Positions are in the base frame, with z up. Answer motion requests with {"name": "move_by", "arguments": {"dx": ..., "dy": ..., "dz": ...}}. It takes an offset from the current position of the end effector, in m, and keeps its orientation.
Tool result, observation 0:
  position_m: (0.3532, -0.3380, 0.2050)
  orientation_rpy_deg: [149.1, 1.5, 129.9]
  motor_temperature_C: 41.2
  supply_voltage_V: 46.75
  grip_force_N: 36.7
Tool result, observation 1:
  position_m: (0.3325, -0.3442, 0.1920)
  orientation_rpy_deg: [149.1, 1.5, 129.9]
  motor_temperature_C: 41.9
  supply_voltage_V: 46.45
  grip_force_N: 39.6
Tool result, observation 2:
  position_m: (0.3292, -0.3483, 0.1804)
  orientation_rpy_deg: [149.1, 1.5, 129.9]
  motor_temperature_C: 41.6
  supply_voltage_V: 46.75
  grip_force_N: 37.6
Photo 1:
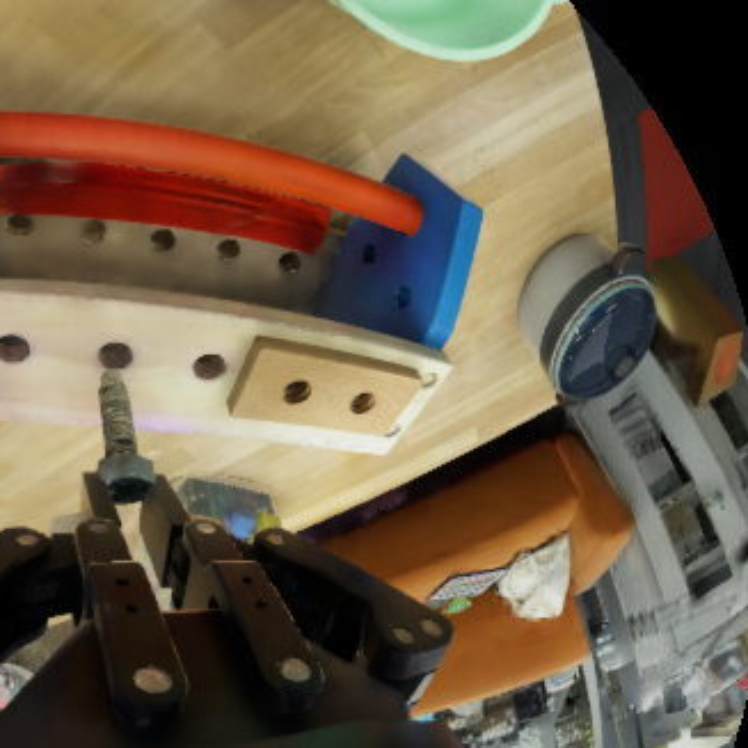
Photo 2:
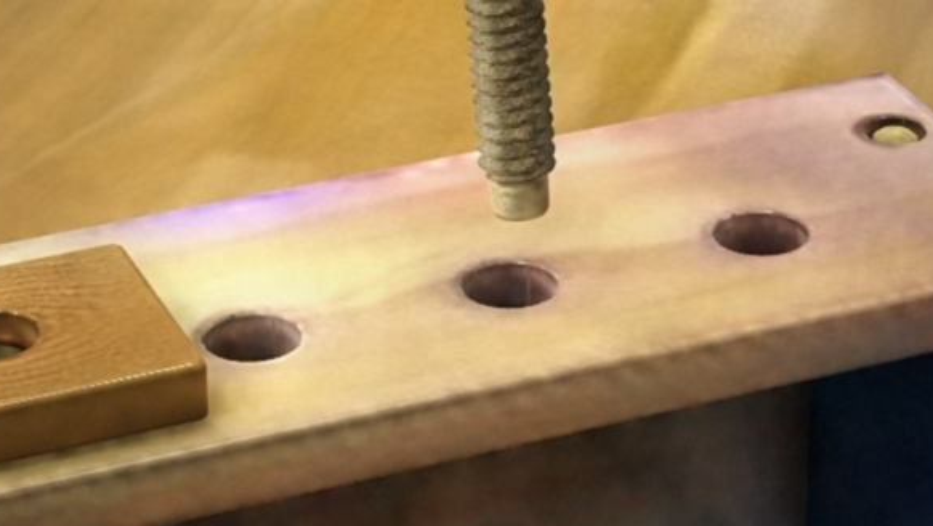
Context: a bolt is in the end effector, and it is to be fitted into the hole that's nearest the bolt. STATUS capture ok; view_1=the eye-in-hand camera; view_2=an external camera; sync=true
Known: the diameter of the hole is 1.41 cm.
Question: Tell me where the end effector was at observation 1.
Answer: (0.3325, -0.3442, 0.1920)

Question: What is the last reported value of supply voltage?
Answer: 46.75 V

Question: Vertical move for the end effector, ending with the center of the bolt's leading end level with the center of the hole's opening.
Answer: {"name": "move_by", "arguments": {"dx": 0.0000, "dy": 0.0000, "dz": -0.0112}}

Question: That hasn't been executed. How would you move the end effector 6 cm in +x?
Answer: {"name": "move_by", "arguments": {"dx": 0.0600, "dy": 0.0000, "dz": 0.0000}}
